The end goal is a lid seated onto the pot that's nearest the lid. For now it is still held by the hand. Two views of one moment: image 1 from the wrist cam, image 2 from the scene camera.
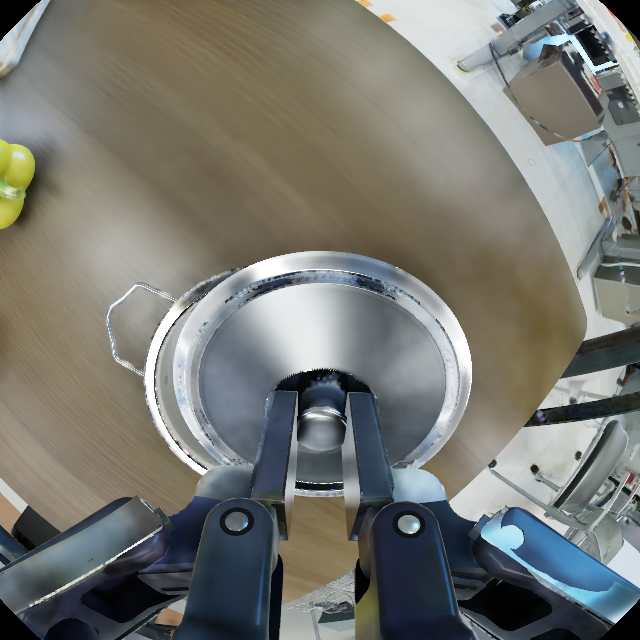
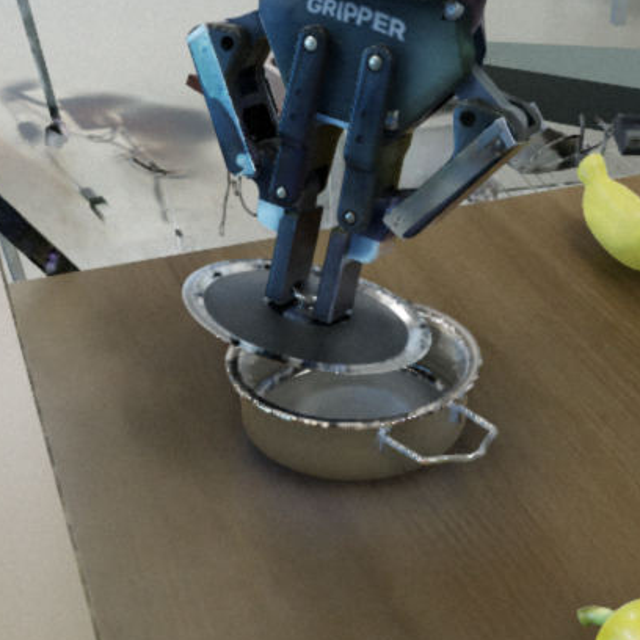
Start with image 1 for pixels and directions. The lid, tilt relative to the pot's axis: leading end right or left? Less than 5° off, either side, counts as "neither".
right

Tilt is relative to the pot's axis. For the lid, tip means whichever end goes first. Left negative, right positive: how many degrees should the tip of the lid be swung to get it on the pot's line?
-11°

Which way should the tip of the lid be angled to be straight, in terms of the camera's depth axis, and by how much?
Away from the camera, 9°

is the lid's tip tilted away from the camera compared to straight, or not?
no

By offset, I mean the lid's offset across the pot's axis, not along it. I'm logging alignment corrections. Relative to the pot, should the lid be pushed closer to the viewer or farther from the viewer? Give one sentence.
It should be pushed farther from the viewer.

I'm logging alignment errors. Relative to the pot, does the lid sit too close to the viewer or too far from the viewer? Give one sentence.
It sits too close to the viewer.
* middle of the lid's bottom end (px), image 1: [322, 407]
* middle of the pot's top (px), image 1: [270, 402]
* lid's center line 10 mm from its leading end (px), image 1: [321, 429]
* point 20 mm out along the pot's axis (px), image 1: [270, 432]
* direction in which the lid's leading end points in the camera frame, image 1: [0.01, -0.38, 0.93]
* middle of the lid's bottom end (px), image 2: [306, 315]
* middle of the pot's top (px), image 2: [352, 354]
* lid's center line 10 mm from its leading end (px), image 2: [311, 292]
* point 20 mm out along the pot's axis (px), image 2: [351, 309]
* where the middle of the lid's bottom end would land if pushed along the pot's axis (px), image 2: [307, 351]
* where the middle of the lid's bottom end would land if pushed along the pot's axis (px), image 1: [314, 386]

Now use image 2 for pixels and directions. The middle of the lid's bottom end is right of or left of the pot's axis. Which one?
left
